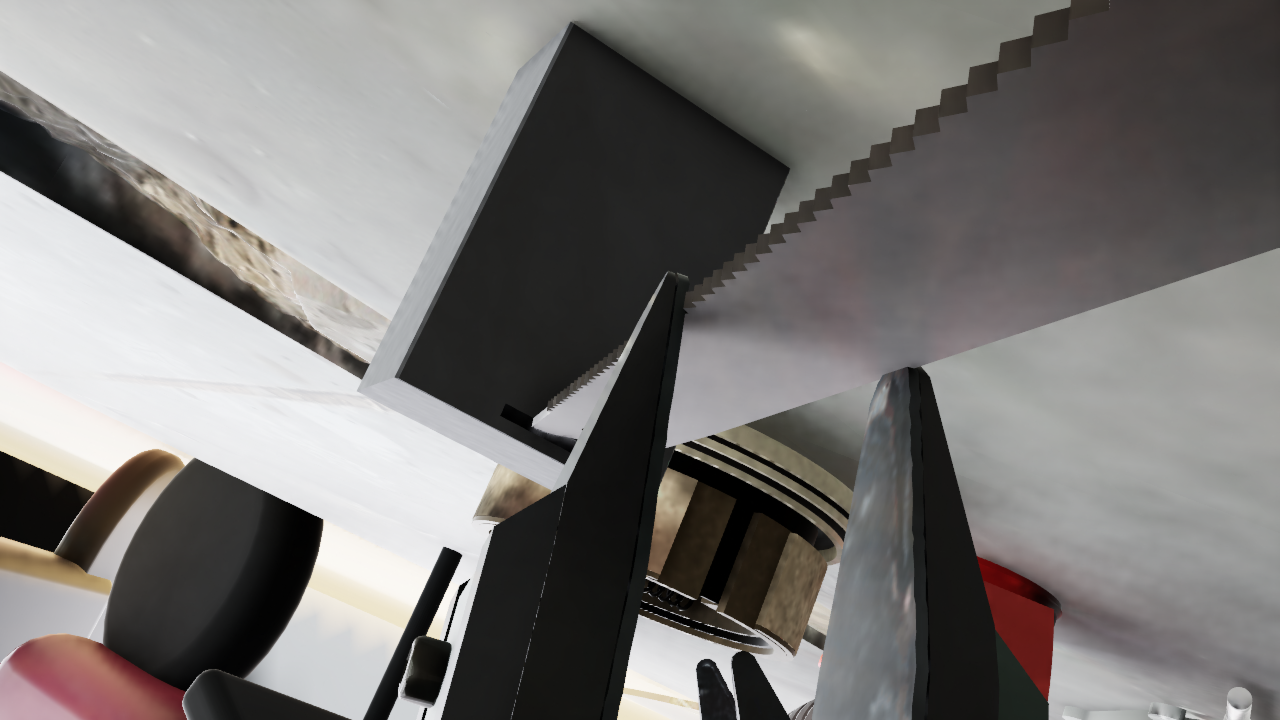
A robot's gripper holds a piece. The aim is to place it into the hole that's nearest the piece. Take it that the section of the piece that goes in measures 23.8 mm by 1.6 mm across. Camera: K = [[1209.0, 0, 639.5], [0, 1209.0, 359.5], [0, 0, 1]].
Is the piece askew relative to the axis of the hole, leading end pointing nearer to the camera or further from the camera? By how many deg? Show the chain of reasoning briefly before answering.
If it were straight, the piece would be seen about 24° from end-on
It's seen about 12° from end-on
Its back end leans 24 - 12 = 12° nearer to the camera, so its leading end points further from the camera
=> further, 12 degrees
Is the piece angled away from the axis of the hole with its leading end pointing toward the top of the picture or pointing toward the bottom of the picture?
down
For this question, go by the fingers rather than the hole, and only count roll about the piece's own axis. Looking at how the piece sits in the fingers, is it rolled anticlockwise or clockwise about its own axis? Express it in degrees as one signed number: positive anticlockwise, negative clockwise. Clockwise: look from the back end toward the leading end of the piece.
+7
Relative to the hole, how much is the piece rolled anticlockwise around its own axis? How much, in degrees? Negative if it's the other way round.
+14
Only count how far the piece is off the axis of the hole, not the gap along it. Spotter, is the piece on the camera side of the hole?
No
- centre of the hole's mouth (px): (559, 439)
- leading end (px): (589, 437)
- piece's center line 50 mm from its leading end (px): (653, 405)
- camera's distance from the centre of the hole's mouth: 22.7 cm
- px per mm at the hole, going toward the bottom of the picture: 5.4
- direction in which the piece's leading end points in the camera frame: [-0.23, 0.15, 0.96]
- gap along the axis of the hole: 4.7 mm
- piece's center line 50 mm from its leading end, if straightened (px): (724, 421)
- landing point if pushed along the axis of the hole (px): (579, 438)
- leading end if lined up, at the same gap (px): (569, 438)
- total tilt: 13 degrees
